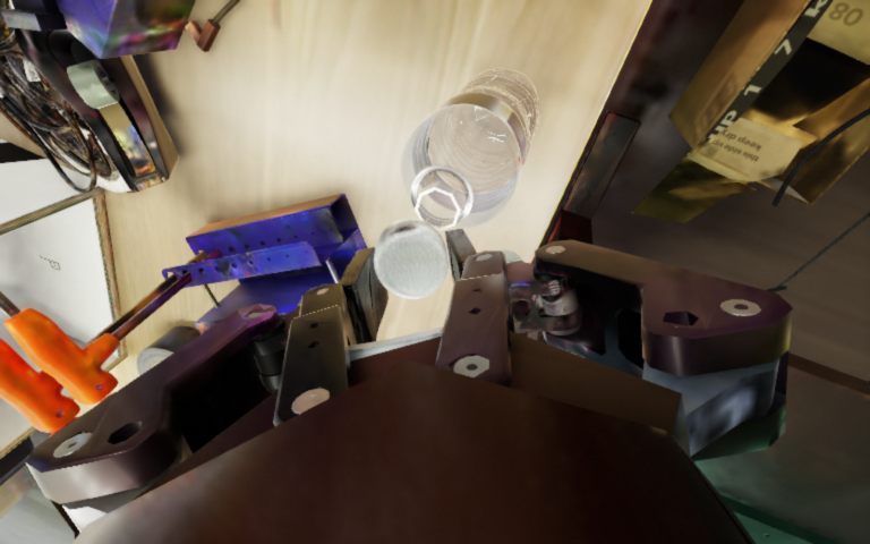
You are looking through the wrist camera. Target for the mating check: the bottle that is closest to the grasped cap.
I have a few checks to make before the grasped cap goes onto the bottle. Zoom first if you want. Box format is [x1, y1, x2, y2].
[320, 120, 520, 320]
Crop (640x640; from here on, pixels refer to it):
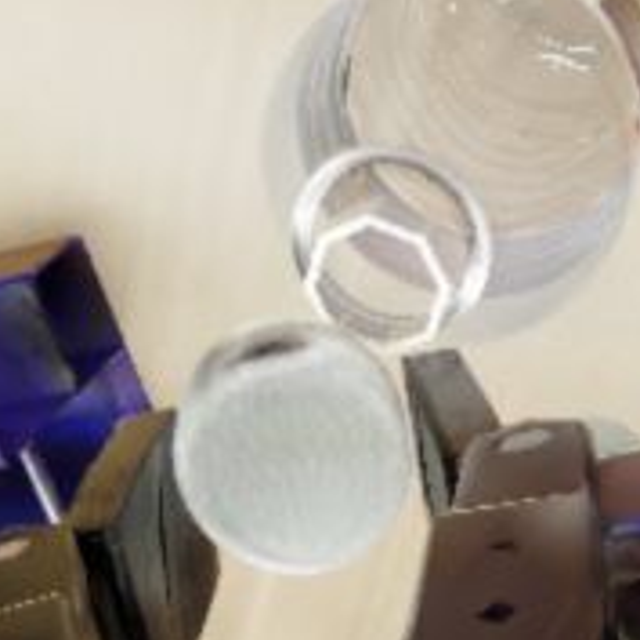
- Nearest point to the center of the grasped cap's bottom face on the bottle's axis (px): (276, 438)
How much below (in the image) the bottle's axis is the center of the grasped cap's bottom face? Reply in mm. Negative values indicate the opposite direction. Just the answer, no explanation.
-2
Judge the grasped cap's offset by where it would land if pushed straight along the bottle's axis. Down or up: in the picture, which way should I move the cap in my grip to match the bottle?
down
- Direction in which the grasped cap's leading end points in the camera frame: [-0.02, -0.33, 0.94]
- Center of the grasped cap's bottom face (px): (292, 428)
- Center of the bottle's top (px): (375, 287)
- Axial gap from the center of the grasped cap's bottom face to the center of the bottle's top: 44 mm
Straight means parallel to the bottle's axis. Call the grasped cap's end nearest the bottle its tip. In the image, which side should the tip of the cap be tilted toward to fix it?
Right
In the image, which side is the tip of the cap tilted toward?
Left
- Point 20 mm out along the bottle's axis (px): (335, 348)
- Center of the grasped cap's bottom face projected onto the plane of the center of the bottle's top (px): (389, 278)
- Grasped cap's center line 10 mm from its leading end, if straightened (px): (264, 472)
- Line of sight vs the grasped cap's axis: 17°
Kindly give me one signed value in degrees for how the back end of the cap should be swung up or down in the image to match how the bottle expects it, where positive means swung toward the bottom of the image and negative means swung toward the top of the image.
+12°
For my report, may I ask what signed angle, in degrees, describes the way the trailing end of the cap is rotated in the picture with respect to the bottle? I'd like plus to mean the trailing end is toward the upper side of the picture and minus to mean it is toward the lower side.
+12°
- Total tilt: 20°
